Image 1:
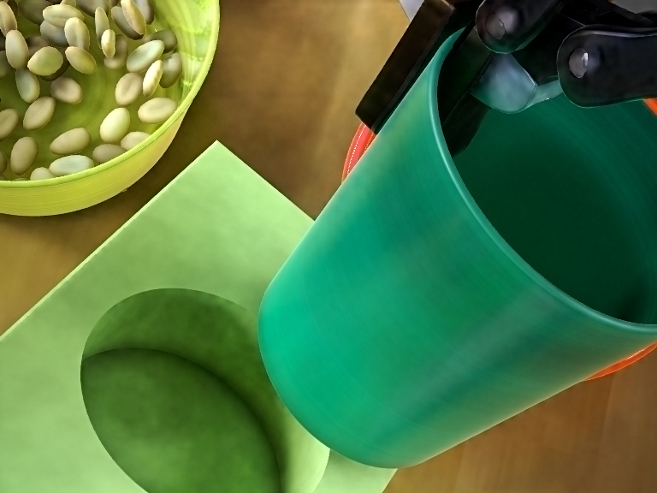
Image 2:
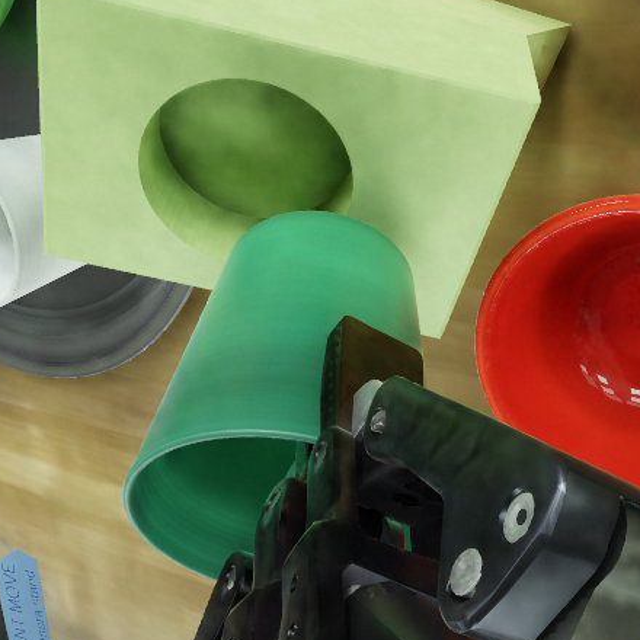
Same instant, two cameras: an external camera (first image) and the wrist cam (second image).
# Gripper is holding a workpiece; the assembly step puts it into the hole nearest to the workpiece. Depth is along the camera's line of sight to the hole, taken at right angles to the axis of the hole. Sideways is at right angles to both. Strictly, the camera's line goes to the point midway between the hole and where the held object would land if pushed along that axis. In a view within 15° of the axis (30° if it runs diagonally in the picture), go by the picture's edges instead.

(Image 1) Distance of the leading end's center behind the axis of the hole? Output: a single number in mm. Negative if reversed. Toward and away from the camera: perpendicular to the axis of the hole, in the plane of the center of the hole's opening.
27.9
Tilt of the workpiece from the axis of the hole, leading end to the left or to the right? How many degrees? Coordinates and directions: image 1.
Left, 5 degrees
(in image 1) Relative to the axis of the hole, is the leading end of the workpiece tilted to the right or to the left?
Left
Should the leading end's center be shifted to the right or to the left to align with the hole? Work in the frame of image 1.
Left
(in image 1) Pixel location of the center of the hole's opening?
(209, 400)
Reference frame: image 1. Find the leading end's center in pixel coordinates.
(355, 364)
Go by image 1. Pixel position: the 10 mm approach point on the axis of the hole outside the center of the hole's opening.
(228, 377)
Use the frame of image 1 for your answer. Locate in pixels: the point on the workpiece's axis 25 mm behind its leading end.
(416, 311)
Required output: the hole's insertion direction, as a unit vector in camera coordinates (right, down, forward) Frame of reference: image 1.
[-0.47, 0.59, 0.66]
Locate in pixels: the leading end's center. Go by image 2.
(320, 280)
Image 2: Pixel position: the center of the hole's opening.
(245, 180)
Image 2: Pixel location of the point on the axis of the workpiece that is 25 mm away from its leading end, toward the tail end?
(310, 342)
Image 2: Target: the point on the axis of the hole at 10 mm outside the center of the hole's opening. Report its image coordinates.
(240, 199)
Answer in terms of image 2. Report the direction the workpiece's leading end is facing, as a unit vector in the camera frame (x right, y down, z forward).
[0.10, -0.74, 0.66]
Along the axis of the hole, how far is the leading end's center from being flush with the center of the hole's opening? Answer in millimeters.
11.9 mm
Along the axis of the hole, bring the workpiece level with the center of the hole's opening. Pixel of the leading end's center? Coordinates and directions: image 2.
(323, 255)
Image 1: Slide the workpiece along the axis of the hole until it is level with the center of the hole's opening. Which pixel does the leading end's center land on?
(331, 390)
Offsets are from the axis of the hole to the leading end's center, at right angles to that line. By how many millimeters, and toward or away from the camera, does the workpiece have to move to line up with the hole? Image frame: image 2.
21.1 mm toward the camera.
